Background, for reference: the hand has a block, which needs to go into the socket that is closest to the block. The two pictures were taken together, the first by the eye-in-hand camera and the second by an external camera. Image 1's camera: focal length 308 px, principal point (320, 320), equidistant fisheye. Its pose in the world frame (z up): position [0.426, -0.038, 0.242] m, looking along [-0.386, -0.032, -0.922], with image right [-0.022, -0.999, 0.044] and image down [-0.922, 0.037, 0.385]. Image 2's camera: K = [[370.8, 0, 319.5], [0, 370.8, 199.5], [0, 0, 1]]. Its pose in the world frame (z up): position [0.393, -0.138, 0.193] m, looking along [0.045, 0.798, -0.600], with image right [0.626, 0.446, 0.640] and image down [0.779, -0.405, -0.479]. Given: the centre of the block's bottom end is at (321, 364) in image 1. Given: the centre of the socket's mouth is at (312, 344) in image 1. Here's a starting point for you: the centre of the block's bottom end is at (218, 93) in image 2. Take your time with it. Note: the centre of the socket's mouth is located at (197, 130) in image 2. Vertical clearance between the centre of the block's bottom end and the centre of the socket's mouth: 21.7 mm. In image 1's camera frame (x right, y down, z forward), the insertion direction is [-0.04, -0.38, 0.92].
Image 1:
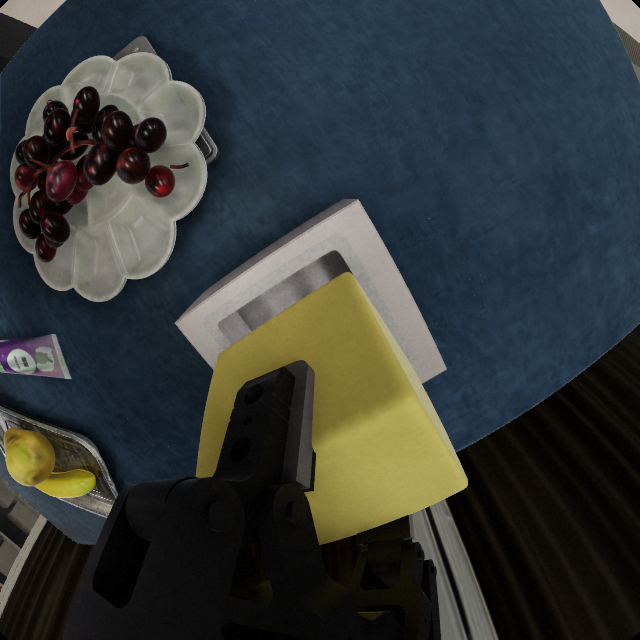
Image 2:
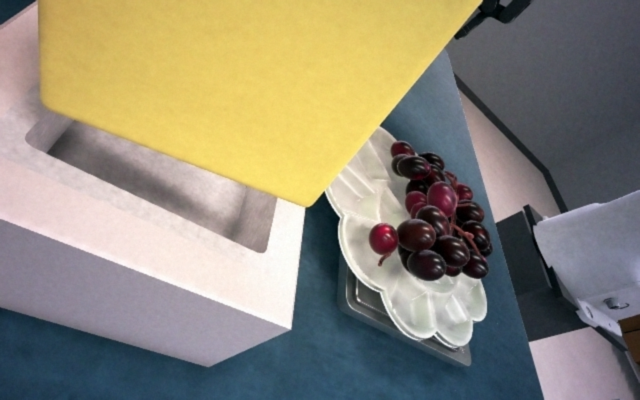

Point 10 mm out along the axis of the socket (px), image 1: (313, 353)
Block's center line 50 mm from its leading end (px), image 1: (338, 453)
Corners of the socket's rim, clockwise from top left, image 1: (215, 324), (336, 246), (403, 360), (294, 418)
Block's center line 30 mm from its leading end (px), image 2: (254, 9)
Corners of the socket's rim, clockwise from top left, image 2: (135, 17), (291, 124), (266, 257), (19, 141)
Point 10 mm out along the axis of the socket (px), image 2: (209, 113)
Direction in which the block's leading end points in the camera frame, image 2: [-0.50, 0.57, 0.65]
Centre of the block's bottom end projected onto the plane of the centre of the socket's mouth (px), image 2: (189, 133)
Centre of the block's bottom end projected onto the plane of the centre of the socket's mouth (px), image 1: (319, 343)

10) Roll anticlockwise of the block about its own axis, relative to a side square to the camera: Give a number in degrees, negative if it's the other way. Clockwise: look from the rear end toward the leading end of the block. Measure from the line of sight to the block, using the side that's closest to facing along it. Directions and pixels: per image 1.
25.2

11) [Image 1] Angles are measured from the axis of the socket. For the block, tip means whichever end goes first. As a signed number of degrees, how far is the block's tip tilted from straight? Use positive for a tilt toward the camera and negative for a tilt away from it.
+9.3°

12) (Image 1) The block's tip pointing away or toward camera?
toward

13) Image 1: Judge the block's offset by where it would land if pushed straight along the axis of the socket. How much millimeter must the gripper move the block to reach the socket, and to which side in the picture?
3.7 mm to the left

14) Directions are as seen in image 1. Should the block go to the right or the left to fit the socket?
It should go to the left.

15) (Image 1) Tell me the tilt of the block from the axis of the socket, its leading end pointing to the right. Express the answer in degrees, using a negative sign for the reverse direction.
-3.4

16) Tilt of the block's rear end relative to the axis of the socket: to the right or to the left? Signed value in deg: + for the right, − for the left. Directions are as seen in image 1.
3.4

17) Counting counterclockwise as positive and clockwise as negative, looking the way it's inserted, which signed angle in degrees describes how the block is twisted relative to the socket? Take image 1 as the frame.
2.0°

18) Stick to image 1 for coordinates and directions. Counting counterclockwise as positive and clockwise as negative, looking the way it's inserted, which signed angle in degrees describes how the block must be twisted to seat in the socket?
-2.0°

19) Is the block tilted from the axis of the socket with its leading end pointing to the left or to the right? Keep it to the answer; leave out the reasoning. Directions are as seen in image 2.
Right

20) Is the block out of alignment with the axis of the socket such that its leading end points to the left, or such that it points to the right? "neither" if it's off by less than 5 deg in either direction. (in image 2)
Right

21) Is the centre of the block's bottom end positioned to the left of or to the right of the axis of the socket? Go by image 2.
Left
